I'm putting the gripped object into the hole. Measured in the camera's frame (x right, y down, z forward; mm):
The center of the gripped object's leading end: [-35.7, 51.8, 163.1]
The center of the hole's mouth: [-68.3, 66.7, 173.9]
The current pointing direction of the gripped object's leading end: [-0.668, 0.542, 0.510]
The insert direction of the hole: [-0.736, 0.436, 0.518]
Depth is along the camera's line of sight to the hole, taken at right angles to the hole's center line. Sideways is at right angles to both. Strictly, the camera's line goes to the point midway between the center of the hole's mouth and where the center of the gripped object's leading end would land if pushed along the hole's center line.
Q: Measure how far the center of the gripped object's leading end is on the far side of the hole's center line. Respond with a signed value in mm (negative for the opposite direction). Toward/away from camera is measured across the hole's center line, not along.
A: 10
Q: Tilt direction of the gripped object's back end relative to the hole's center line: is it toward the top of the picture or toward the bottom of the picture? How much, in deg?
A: 7 degrees up
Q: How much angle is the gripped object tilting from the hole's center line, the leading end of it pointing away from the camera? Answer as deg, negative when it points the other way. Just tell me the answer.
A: 1
